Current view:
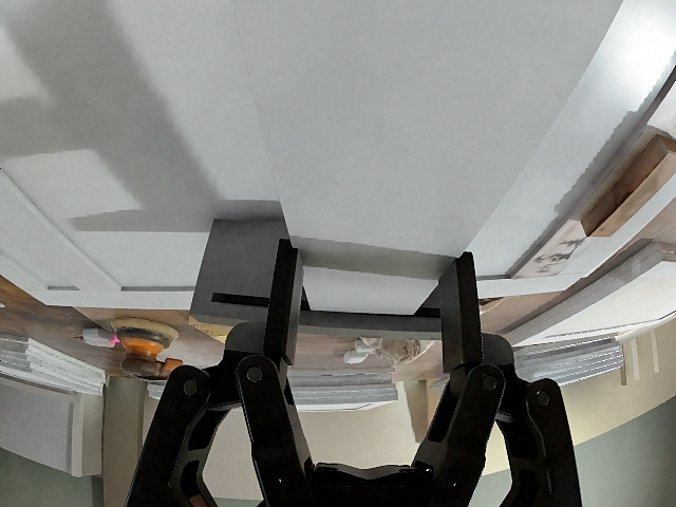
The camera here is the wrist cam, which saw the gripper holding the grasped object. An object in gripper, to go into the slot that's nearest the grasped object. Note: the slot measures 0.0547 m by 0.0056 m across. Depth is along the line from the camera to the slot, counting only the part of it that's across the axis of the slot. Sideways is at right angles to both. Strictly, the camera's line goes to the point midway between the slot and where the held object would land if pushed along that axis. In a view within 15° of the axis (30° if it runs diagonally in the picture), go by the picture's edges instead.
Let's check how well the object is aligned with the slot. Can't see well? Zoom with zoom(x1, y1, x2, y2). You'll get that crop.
zoom(200, 0, 620, 420)
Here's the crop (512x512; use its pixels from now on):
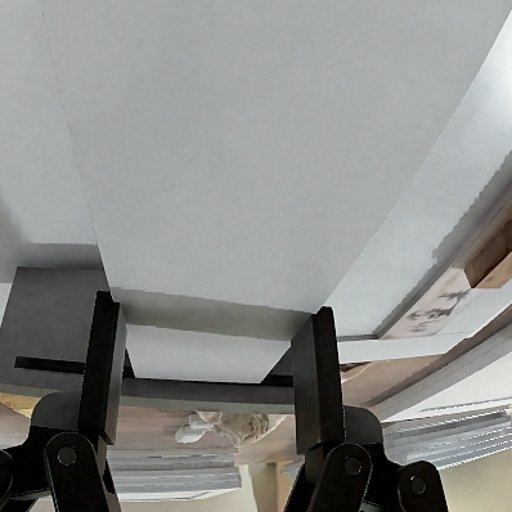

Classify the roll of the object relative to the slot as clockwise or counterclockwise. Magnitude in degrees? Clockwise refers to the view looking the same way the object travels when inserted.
0.5 degrees counterclockwise

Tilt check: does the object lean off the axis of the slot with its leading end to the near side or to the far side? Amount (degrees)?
4.5 degrees to the far side

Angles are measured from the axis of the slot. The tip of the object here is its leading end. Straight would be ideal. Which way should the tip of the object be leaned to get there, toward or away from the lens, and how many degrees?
Toward the lens, 4.5°

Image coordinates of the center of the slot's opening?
(246, 379)

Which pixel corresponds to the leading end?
(198, 375)

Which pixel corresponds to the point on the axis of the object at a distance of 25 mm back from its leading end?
(202, 358)

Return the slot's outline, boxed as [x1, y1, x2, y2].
[184, 370, 306, 387]

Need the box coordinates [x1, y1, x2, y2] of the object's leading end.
[135, 366, 259, 383]

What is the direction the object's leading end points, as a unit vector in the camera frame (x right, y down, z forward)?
[0.00, 0.41, 0.91]

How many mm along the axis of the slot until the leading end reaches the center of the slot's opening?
0.9 mm

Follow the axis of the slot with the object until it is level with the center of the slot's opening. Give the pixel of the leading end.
(198, 376)
